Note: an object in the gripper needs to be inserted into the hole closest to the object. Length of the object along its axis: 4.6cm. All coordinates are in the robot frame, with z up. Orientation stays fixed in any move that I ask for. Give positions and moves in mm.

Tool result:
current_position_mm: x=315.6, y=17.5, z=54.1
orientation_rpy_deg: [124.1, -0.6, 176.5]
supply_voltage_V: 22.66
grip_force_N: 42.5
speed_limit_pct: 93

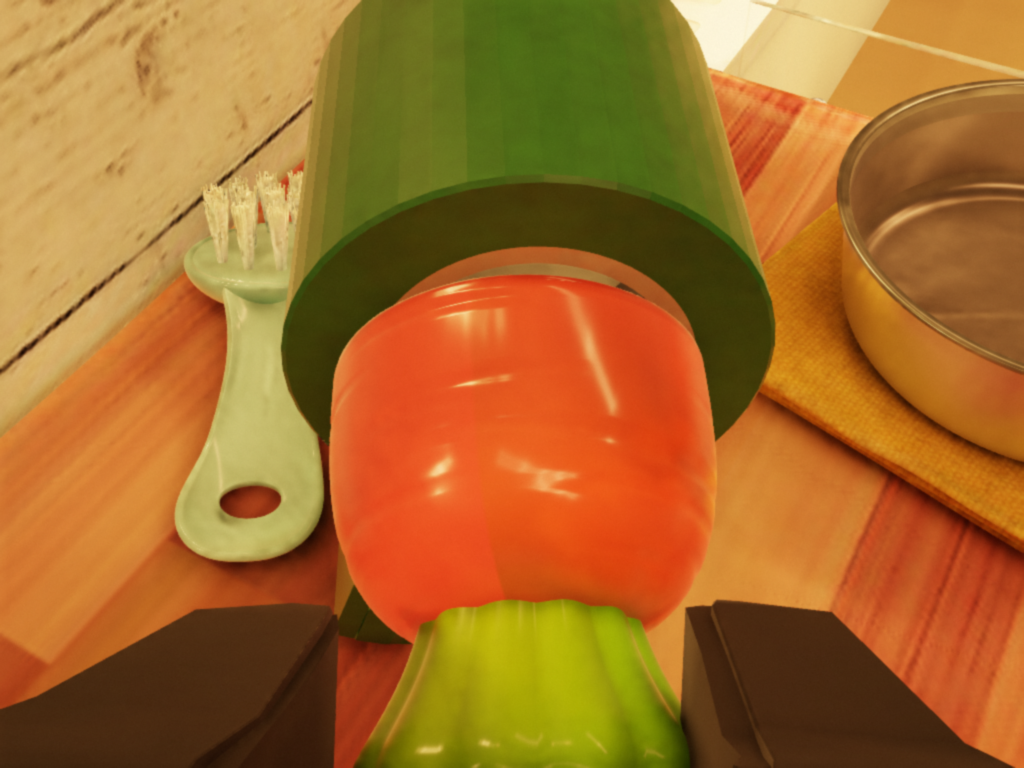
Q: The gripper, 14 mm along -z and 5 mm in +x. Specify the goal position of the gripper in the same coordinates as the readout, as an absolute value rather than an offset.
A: x=320.6, y=17.5, z=40.1

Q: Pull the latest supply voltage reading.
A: 22.66 V
